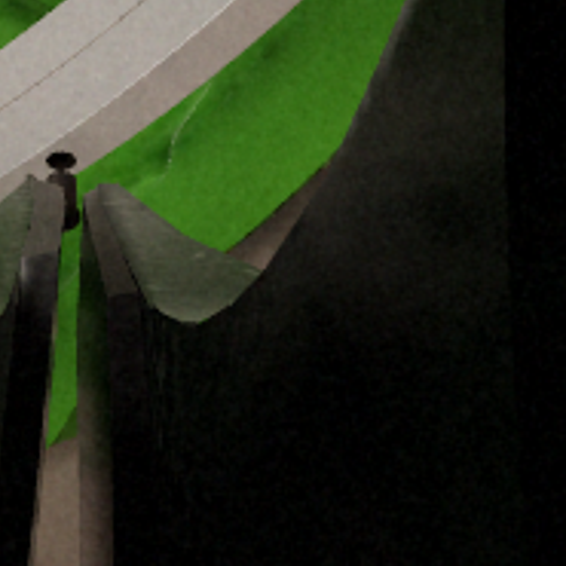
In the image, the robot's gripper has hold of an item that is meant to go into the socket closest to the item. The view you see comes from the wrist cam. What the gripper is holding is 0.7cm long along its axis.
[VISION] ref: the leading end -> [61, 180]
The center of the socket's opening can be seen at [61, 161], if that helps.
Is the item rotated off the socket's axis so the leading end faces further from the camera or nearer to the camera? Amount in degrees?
Unclear from this view: somewhere between 12.0° nearer and 21.0° further. A closer look or another angle would help.

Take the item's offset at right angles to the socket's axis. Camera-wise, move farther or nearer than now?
Farther

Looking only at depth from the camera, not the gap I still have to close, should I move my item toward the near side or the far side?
Toward the far side.

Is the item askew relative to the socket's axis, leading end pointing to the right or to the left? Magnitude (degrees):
Can't tell exactly from this view: somewhere between 11.0° left and 22.0° right. A closer look or another angle would help.
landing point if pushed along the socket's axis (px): [60, 133]
